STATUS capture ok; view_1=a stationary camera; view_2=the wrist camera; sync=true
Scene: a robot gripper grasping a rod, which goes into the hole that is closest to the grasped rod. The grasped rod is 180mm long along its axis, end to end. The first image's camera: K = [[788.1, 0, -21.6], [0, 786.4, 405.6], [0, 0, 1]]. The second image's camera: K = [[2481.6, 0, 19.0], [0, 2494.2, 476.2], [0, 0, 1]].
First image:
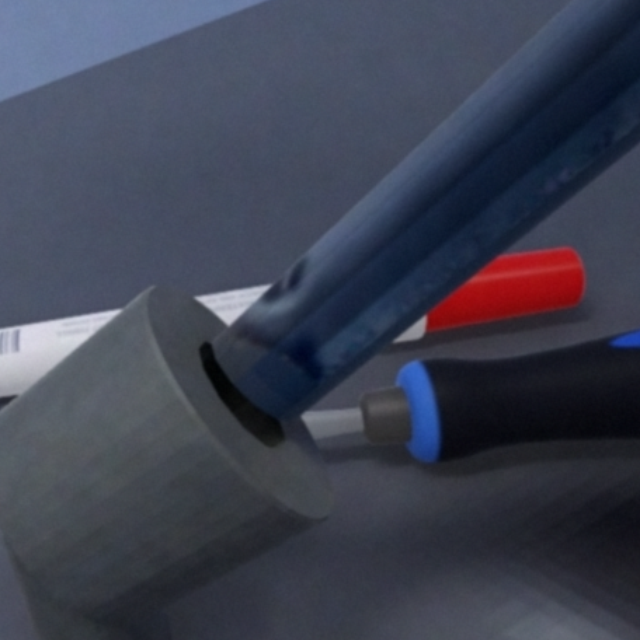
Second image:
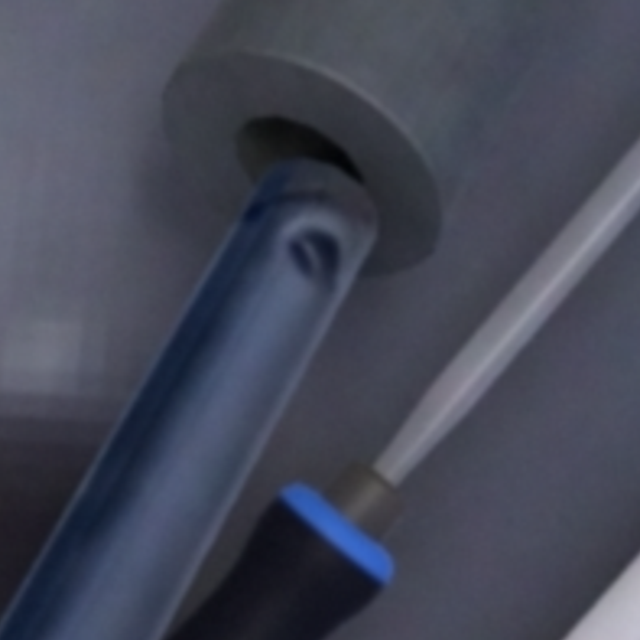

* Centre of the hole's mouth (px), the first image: (242, 394)
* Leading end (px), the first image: (254, 378)
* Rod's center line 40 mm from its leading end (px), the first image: (560, 110)
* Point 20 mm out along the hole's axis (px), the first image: (396, 289)
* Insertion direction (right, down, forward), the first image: [-0.65, 0.55, 0.52]
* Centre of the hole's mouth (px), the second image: (299, 169)
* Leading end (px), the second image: (318, 207)
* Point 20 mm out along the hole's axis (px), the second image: (214, 303)
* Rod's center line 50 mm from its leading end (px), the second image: (129, 543)
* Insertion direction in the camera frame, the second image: [0.49, -0.76, 0.43]
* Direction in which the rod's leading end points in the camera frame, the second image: [0.44, -0.72, 0.54]
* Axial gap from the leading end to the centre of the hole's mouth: 1.1 mm
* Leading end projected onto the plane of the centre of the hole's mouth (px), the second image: (322, 200)
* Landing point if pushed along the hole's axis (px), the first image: (247, 382)
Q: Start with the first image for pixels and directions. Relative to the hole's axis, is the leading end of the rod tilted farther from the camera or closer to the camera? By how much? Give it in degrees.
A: Farther, 3.9°
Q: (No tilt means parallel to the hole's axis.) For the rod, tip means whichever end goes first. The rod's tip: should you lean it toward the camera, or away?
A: toward
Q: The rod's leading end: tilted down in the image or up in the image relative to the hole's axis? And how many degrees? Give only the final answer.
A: Down, 6.4°
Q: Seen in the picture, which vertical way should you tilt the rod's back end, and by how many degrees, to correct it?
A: Down, 6.4°
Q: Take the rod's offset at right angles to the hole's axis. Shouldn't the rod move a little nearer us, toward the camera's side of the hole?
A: Yes
